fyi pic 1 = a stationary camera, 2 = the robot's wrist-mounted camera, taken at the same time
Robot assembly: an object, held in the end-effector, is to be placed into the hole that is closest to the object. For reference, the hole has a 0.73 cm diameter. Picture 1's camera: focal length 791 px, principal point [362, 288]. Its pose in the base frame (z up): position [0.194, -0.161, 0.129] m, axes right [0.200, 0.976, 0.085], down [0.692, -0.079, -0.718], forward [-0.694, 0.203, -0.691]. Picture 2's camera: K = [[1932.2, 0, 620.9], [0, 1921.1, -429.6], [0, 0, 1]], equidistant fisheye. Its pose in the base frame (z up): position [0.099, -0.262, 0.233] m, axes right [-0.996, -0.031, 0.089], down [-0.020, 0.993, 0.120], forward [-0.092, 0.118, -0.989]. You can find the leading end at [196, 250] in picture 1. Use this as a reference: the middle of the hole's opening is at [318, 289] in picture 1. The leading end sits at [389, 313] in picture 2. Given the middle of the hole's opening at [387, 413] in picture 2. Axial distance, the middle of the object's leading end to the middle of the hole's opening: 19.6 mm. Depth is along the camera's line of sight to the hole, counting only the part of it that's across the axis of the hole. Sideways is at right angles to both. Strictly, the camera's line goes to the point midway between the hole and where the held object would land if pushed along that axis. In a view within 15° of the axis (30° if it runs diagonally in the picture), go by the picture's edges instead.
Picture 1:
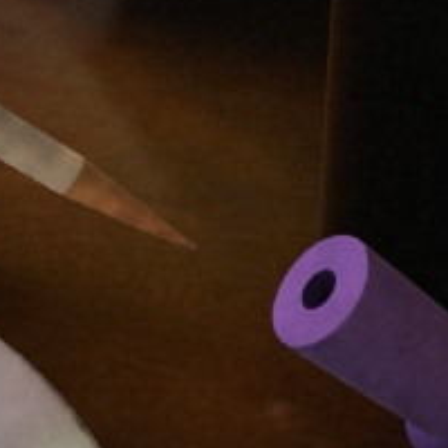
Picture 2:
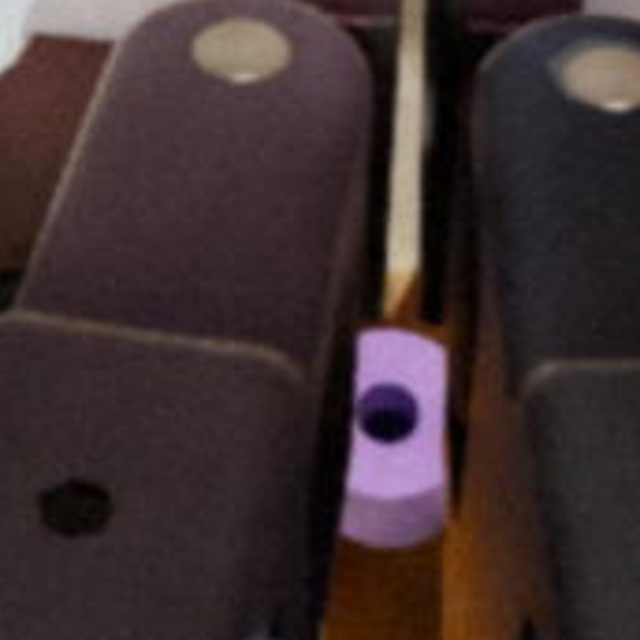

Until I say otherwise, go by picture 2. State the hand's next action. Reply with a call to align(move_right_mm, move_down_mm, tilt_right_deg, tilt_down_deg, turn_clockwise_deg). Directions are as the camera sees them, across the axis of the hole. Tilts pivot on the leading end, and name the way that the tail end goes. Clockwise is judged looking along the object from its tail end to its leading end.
align(0.0, 6.8, -1, 4, 0)
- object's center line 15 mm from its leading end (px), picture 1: [109, 197]
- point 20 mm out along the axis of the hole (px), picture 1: [227, 223]
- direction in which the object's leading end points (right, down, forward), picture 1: [0.68, 0.45, 0.58]
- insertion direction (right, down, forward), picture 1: [0.62, 0.47, 0.62]
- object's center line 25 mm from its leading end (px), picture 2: [396, 228]
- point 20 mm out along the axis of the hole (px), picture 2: [386, 373]
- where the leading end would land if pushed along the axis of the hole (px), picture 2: [389, 357]
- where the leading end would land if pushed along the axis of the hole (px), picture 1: [287, 311]
